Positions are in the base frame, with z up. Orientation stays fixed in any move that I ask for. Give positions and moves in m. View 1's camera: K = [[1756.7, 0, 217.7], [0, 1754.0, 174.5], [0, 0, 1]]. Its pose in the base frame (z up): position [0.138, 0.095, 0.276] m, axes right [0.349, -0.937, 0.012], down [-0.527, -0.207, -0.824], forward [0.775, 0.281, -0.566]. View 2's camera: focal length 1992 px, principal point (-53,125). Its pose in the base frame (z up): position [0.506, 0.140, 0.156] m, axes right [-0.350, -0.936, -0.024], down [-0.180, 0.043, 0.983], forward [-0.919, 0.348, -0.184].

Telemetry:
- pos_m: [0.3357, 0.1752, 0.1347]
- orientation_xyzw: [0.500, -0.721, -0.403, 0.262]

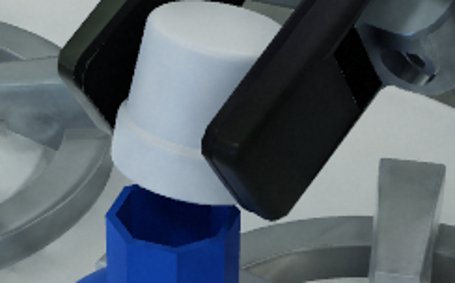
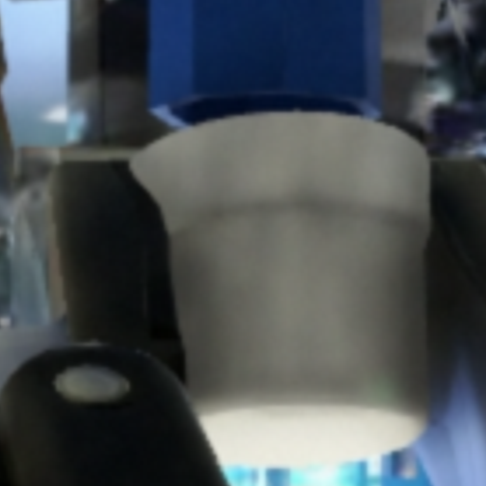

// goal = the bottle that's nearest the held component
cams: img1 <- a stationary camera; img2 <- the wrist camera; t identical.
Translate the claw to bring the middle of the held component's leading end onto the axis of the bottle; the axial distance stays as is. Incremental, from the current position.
[-0.0045, 0.0016, 0.0000]
